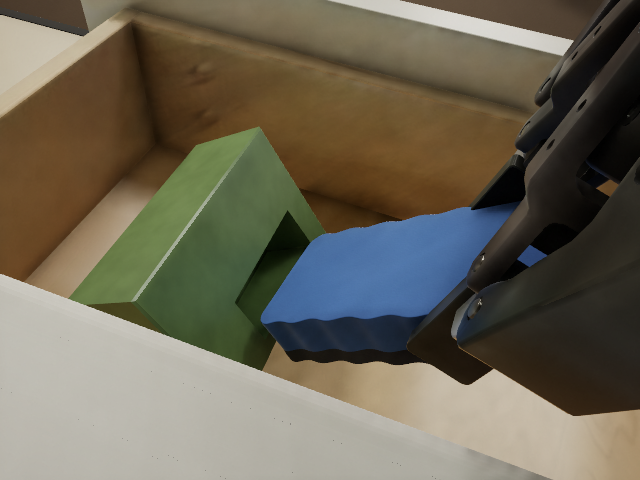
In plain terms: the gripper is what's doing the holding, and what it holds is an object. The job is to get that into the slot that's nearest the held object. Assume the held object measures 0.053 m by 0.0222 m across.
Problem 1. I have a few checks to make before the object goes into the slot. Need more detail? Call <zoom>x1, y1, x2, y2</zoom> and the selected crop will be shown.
<zoom>180, 90, 550, 460</zoom>
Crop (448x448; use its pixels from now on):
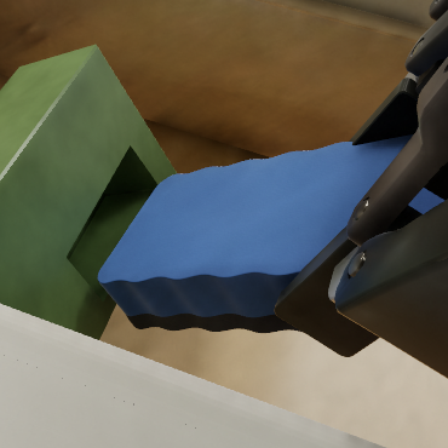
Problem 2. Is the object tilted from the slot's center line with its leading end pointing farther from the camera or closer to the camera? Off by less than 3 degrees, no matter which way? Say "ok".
Farther
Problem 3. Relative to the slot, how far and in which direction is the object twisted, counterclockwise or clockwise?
It's twisted 4.3° clockwise.
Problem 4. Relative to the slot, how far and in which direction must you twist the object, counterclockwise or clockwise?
Twist it 4.3° counterclockwise.
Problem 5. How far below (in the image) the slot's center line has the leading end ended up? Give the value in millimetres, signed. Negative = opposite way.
+10.7
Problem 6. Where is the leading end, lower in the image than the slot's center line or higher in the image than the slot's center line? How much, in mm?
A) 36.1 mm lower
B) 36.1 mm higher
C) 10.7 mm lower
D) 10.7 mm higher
C
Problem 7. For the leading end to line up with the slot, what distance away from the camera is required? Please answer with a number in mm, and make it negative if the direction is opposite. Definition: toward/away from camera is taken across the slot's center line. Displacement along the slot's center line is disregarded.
-0.7
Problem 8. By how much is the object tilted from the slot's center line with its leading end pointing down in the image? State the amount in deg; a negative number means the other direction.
+1.4
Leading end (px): x=145, y=248
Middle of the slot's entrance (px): x=118, y=219
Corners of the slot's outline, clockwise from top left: x=131, y=143, x=160, y=188, x=103, y=302, x=65, y=257
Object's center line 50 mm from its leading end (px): x=269, y=237
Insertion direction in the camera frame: [-0.82, 0.10, 0.56]
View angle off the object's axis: 45.8 degrees
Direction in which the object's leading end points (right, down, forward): [-0.74, 0.13, 0.66]
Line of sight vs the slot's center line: 51.1 degrees
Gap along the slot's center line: 10.7 mm
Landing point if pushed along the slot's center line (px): x=121, y=249
